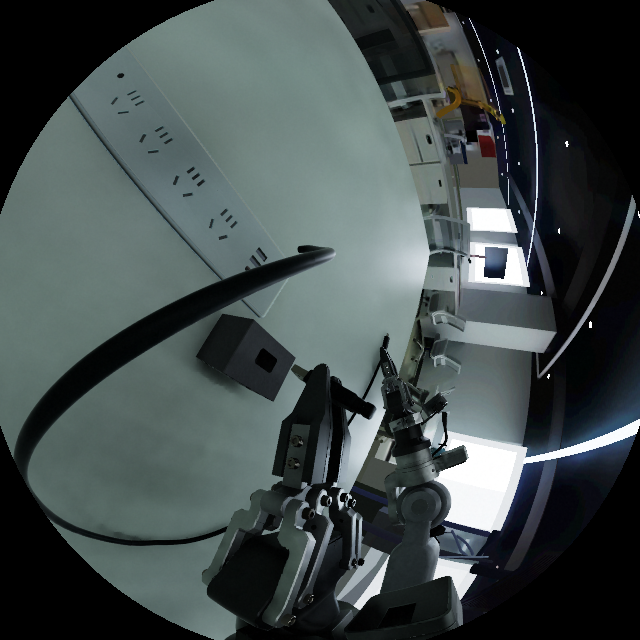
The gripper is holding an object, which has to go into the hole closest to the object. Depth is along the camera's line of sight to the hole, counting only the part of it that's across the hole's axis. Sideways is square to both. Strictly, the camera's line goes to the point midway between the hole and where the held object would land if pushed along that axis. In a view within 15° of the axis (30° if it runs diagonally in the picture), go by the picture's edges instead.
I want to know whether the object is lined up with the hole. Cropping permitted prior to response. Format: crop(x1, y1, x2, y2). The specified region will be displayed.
crop(230, 270, 400, 440)
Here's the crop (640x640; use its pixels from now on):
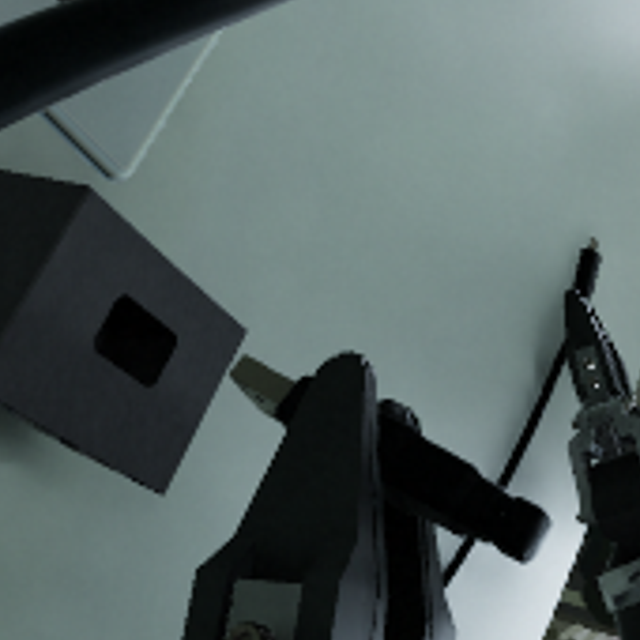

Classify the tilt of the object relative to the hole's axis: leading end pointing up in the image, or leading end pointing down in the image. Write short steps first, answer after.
Leading end at x=252, y=383
50 mm back along its center line: x=512, y=525
If it were straight, that would be at x=539, y=469
The difference has a component of 61.0 px down in the image
At about 7.64 px/mm, that's 61.0 / 7.64 = 8.0 mm
Its rear end leans asin(8.0 / 50) = 9° that way, so its leading end points up in the image
Answer: Up

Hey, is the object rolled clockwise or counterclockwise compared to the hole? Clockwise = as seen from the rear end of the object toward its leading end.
Clockwise

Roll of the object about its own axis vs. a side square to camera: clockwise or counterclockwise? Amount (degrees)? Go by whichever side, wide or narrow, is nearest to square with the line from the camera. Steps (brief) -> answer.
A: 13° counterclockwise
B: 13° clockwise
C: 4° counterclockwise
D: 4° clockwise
Across its leading end, its midline runs from x=243, y=393 to x=261, y=372
Square to the camera, that would run from x=245, y=395 to x=259, y=371
So it's rolled about 13° clockwise
Answer: B
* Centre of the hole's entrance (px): x=137, y=342
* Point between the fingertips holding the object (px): x=371, y=374
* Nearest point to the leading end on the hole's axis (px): x=246, y=380
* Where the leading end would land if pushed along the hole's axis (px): x=143, y=345
